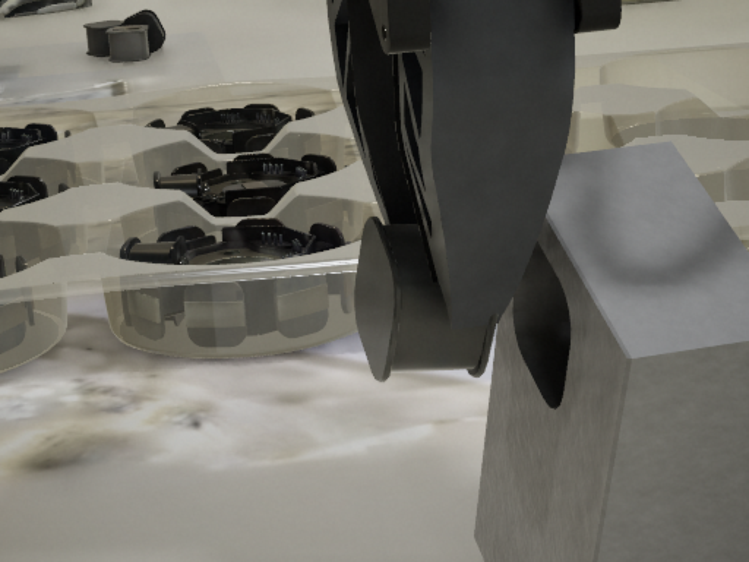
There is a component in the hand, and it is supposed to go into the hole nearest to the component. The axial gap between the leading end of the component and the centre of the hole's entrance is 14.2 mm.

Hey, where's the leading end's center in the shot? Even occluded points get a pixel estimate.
[479, 294]
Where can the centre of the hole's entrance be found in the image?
[540, 320]
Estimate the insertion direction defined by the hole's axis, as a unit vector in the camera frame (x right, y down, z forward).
[0.96, -0.13, 0.24]
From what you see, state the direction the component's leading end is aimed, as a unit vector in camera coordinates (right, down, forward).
[0.97, -0.04, 0.25]
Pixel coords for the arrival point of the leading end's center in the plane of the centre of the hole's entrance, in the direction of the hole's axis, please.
[550, 285]
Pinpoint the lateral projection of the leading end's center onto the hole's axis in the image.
[471, 330]
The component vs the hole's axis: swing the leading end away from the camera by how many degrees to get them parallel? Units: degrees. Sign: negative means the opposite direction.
-1
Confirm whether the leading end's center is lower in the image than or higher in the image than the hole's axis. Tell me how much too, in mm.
Higher, 6.7 mm
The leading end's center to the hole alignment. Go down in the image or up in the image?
Down
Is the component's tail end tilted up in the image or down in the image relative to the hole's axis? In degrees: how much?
Up, 6 degrees
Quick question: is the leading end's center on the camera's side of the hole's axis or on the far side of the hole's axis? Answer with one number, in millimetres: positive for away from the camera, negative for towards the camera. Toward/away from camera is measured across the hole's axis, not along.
-8.8
